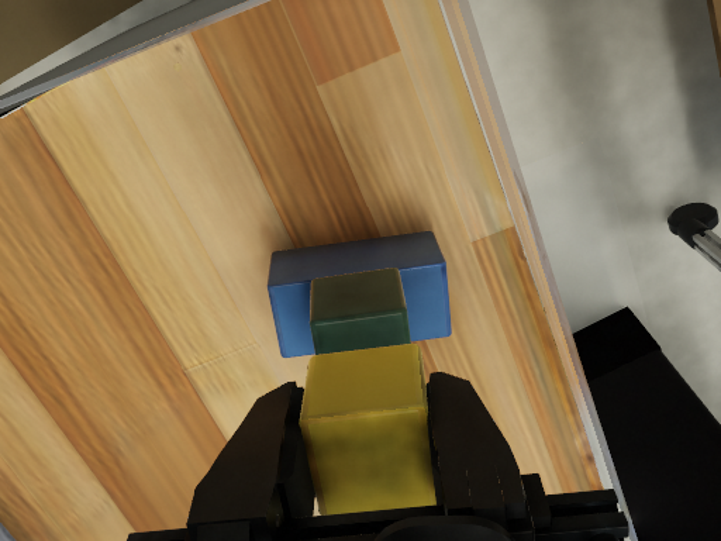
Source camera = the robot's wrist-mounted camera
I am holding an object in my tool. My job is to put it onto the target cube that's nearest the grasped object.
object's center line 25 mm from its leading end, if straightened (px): [378, 456]
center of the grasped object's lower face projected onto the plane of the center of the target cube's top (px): [367, 349]

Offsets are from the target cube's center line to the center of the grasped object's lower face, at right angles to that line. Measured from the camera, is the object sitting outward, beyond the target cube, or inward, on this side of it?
Inward

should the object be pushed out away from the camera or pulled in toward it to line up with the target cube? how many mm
pushed out away from the camera, 3.4 mm
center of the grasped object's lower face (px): [371, 395]

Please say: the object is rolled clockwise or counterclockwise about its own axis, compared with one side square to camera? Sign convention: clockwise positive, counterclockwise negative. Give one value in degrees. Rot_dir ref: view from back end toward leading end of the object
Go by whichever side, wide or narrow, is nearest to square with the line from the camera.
-9
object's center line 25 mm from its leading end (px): [371, 455]
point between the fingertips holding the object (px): [370, 415]
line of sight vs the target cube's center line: 32°
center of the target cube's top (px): [364, 359]
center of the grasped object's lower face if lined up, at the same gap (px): [369, 406]

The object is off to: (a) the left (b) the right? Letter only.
b

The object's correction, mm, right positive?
-1.0 mm
